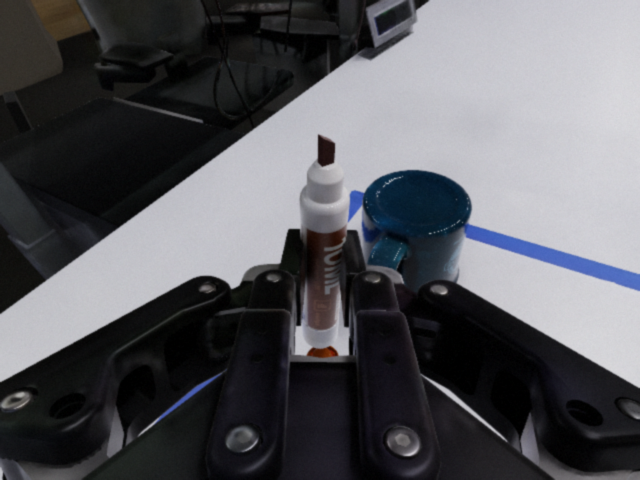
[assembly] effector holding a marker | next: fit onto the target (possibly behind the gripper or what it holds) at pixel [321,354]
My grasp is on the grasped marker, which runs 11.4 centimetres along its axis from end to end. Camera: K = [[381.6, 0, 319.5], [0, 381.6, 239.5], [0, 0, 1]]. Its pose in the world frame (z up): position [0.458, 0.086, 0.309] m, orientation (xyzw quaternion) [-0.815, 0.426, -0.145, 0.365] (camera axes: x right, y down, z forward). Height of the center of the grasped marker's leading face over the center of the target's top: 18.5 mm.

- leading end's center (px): (320, 332)
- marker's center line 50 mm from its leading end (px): (322, 270)
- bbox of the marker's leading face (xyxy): [302, 317, 337, 348]
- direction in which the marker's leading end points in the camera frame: [-0.02, 0.69, 0.72]
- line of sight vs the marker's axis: 30°
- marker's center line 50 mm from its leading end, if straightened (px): (311, 267)
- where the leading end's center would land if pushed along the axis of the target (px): (322, 351)
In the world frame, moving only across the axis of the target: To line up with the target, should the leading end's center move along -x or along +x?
-x
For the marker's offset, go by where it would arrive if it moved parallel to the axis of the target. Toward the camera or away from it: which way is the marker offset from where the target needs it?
Away
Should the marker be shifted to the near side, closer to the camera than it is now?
Yes
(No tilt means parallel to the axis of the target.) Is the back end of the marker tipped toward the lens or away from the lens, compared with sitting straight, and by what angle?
Toward the lens, 3°
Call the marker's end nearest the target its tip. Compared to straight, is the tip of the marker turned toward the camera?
No
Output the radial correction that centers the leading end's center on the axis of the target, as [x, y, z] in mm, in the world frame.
[-1.7, -0.5, 0.0]
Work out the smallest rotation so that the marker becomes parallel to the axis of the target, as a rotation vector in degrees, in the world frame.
[-6, -1, 0]
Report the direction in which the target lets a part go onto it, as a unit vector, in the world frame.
[0.00, 0.00, -1.00]
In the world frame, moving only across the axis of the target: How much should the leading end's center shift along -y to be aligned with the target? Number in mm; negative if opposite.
+0.5
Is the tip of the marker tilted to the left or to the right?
The tip is tilted to the left.
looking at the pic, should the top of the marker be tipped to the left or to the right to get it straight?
left
